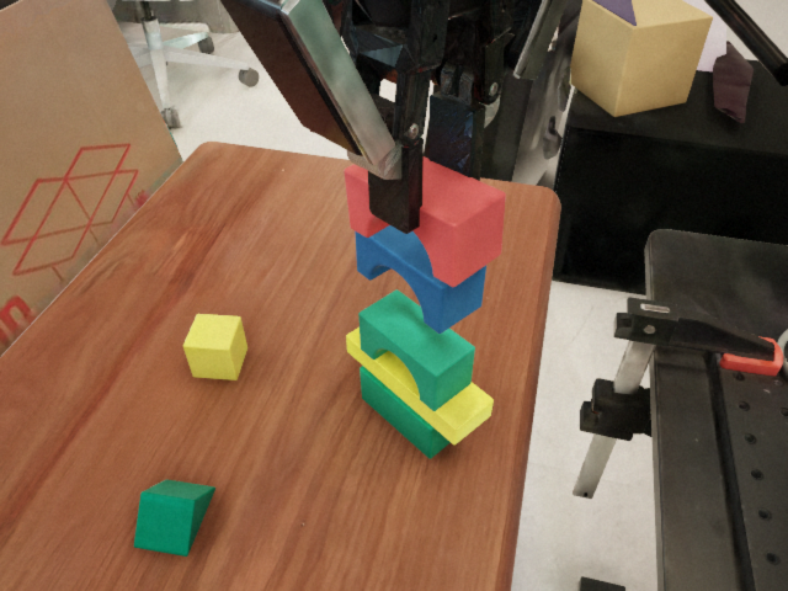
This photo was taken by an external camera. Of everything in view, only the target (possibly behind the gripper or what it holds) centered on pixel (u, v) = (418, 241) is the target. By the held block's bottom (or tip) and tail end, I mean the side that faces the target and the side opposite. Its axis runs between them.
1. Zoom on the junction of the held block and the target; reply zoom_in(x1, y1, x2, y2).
zoom_in(290, 100, 550, 360)
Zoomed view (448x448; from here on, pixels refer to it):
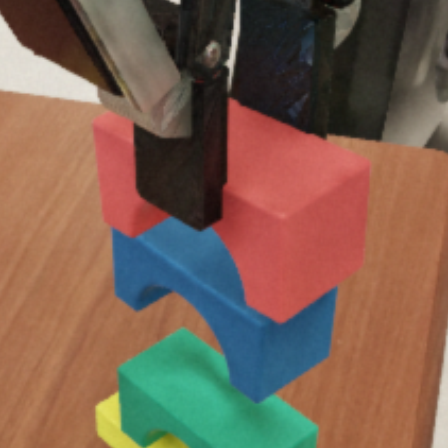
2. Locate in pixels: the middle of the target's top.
[221, 243]
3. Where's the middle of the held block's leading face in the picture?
[228, 244]
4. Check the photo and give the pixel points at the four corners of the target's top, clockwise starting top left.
[107, 214], [185, 174], [342, 274], [262, 325]
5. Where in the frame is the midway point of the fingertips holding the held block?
[232, 178]
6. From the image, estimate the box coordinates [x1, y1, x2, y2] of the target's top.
[107, 174, 342, 325]
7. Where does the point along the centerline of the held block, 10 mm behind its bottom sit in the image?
[228, 210]
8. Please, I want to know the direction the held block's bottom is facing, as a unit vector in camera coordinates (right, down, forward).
[0.04, 0.76, 0.65]
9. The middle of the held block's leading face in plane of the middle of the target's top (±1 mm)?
No
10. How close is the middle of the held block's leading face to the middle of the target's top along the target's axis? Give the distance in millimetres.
18 mm
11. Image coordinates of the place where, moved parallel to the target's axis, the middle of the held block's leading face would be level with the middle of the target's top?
[226, 299]
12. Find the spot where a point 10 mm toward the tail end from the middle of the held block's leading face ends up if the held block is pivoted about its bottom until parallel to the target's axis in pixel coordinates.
[229, 211]
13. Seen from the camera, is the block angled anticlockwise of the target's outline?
Yes
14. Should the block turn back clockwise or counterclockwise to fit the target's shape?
clockwise
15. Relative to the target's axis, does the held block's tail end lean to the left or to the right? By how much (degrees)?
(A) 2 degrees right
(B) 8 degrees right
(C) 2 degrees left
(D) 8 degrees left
C
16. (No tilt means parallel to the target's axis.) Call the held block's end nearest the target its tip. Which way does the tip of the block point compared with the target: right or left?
Right
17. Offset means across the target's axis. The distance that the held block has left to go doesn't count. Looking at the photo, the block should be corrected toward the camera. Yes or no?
No
